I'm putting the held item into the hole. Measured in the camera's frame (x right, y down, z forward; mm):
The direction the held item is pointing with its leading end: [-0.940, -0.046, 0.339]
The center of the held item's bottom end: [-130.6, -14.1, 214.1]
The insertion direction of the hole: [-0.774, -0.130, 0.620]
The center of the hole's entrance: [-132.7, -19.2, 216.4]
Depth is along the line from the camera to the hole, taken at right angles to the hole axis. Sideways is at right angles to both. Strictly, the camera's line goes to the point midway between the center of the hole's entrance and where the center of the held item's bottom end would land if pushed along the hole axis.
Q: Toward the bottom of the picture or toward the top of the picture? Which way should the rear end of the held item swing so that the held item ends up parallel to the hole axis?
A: down

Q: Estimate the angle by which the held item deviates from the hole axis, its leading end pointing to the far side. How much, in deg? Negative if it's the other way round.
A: -18

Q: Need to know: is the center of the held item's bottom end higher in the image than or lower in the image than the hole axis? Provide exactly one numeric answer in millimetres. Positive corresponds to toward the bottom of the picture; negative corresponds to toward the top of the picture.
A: +4.7
